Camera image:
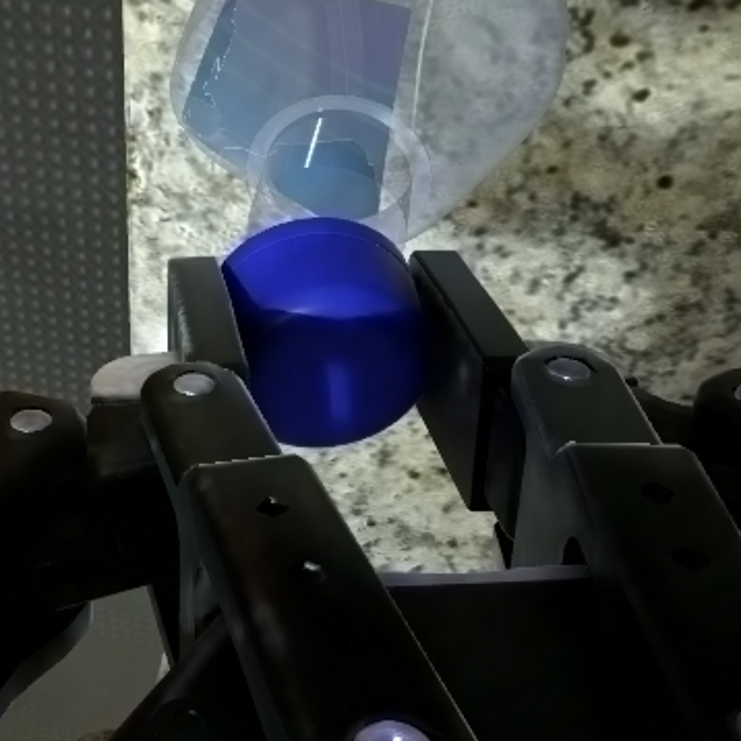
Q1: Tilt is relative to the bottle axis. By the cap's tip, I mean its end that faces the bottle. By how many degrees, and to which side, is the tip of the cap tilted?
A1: 15.1° to the left
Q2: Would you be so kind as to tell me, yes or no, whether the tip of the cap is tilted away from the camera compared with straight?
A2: Yes
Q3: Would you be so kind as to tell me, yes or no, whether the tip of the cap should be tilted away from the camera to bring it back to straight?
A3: No
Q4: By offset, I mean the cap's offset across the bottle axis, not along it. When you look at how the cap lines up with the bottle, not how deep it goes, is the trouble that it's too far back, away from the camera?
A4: Yes
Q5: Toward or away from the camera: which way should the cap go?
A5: Toward the camera
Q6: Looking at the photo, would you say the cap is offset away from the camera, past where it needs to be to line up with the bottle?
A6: Yes
